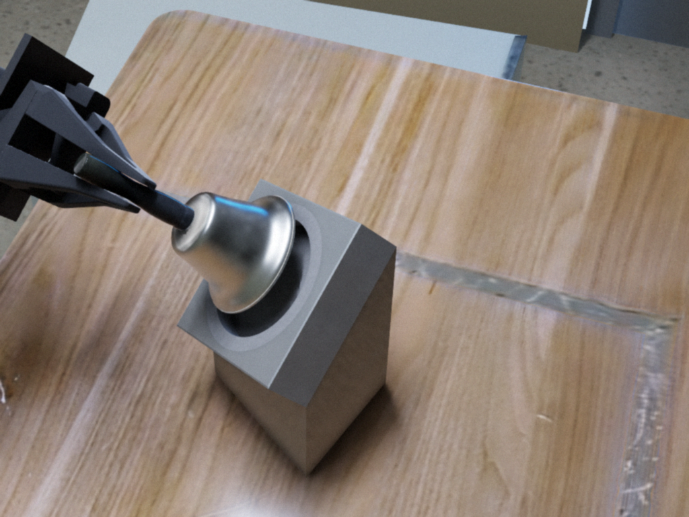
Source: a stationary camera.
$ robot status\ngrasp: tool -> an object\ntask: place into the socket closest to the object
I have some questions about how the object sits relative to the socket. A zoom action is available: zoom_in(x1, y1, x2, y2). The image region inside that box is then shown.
zoom_in(0, 40, 350, 390)
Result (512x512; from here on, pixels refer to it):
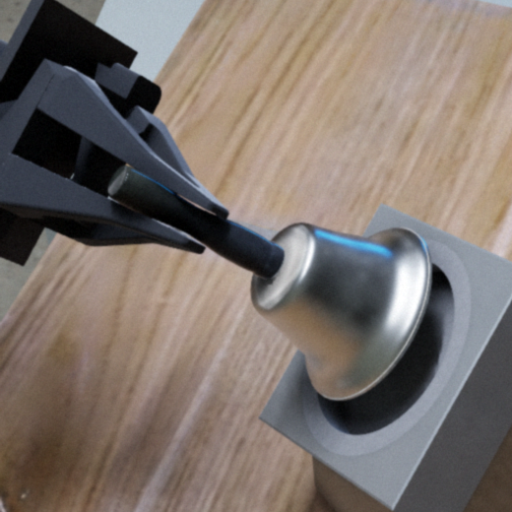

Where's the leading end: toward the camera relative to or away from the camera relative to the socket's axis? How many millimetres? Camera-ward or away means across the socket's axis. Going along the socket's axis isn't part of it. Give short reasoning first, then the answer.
Leading end at (370,314), socket at (383,345)
Gap along the axis ≈ 6.7 mm
Pushed straight in, it lands at (381,320)
Its miss has a component of 14.3 px away from the camera
Scale that way ≈ 1.42 px/mm
Offset = 14.3 / 1.42 = 10.1 mm
So: away, 10.1 mm

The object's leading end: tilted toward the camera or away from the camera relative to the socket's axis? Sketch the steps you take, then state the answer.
If it were straight, the object would be seen about 54° from end-on
It's seen about 59° from end-on
Its rear end leans 59 - 54 = 5° away from the camera, so its leading end points toward the camera
So: toward

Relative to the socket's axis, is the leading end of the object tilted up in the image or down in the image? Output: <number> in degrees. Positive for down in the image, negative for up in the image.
-2

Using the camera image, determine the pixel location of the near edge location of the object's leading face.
(414,339)

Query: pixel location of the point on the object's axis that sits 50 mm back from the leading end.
(275,263)

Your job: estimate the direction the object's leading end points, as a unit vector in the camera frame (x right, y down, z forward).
[0.72, 0.40, 0.57]

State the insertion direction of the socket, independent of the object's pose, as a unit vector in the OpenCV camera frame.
[0.66, 0.41, 0.63]

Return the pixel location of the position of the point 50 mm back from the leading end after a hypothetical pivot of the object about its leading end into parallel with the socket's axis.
(281,263)
